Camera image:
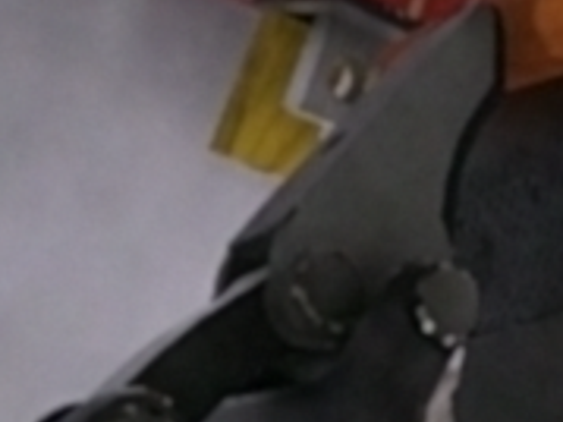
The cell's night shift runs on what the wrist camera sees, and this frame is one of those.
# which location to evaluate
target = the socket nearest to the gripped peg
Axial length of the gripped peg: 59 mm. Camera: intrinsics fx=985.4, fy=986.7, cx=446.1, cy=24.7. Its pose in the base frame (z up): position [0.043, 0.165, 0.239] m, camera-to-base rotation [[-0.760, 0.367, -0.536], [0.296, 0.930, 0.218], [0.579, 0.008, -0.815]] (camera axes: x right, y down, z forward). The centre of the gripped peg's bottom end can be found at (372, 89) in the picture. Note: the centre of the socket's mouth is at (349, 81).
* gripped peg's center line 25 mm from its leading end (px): (442, 63)
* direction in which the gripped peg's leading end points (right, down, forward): [-0.52, 0.22, 0.83]
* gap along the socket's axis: 11.2 mm
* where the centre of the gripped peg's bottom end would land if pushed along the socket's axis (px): (341, 85)

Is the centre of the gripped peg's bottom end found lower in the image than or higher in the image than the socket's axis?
lower

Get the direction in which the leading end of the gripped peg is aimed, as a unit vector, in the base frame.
[0.03, 0.23, -0.97]

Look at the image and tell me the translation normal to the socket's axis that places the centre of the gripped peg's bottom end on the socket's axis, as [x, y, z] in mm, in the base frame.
[-1.7, -0.2, 0.0]

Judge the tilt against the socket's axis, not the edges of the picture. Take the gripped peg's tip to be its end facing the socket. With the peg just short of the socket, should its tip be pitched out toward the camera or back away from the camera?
Out toward the camera

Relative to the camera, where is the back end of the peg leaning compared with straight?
Toward the camera

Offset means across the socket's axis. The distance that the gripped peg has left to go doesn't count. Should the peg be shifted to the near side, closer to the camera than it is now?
No

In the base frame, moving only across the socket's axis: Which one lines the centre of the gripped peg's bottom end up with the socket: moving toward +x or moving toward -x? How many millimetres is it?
1.7 mm -x

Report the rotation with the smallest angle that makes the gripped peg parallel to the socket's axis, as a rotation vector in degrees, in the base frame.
[-13, 2, 0]

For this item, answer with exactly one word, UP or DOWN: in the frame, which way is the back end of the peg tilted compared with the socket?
UP

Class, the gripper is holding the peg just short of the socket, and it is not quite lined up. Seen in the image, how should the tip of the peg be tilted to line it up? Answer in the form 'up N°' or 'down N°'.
up 12.5°
